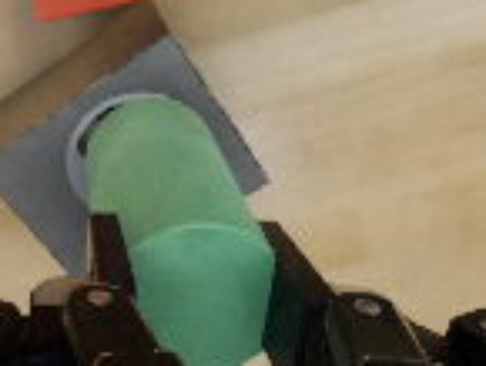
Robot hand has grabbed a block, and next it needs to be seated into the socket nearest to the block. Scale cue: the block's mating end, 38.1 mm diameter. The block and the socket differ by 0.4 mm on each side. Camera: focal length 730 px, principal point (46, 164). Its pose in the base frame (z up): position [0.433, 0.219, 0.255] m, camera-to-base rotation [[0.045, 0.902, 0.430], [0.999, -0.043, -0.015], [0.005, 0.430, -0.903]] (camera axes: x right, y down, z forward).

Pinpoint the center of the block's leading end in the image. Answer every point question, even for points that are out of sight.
(149, 156)
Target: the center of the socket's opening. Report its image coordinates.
(137, 160)
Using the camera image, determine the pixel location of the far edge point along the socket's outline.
(153, 213)
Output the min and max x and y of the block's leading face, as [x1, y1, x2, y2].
[85, 96, 213, 212]
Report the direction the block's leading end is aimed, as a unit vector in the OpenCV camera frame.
[0.00, -0.43, 0.90]
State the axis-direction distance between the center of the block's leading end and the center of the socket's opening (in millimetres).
3.5 mm
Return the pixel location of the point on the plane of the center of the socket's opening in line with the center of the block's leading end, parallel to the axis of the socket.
(147, 151)
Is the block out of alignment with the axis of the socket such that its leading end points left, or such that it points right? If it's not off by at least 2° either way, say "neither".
neither
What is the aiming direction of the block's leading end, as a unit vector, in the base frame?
[0.00, 0.01, -1.00]
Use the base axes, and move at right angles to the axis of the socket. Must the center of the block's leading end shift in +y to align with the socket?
no
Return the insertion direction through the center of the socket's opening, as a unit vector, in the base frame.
[0.00, 0.00, -1.00]
